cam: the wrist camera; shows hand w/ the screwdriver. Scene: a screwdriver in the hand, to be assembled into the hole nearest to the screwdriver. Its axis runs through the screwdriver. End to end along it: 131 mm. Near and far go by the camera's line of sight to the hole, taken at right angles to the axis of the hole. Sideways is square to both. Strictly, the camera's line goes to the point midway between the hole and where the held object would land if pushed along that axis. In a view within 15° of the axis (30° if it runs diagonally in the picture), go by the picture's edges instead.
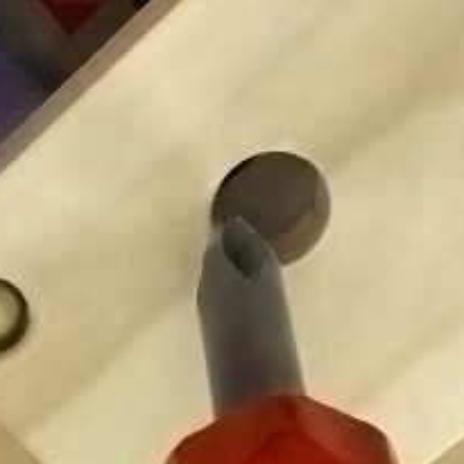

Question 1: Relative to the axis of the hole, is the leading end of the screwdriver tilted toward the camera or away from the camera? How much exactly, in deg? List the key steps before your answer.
Leading end at [228, 229]
30 mm back along its center line: [253, 368]
If it were straight, that would be at [264, 329]
The difference has a component of 33.6 px away from the camera
At about 8.29 px/mm, that's 33.6 / 8.29 = 4.1 mm
Its back end leans asin(4.1 / 30) = 8° that way, so its leading end points toward the camera
Answer: Toward, 8°

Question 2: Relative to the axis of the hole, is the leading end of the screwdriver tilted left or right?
Right

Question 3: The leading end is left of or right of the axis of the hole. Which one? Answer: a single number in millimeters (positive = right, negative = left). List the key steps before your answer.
Leading end at [228, 229], hole at [270, 211]
Gap along the axis ≈ 6.3 mm
Pushed straight in, it lands at [222, 210]
Its miss has a component of 45.1 px left
Scale that way ≈ 8.29 px/mm
Offset = 45.1 / 8.29 = 5.4 mm
Answer: -5.4

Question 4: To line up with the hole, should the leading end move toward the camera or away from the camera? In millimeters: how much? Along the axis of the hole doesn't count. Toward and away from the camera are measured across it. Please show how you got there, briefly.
Leading end at [228, 229], hole at [270, 211]
Gap along the axis ≈ 6.3 mm
Pushed straight in, it lands at [222, 210]
Its miss has a component of 20.9 px toward the camera
Scale that way ≈ 7.66 px/mm
Offset = 20.9 / 7.66 = 2.7 mm
Answer: Away, 2.7 mm
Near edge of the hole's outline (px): [250, 157]
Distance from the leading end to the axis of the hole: 6.1 mm
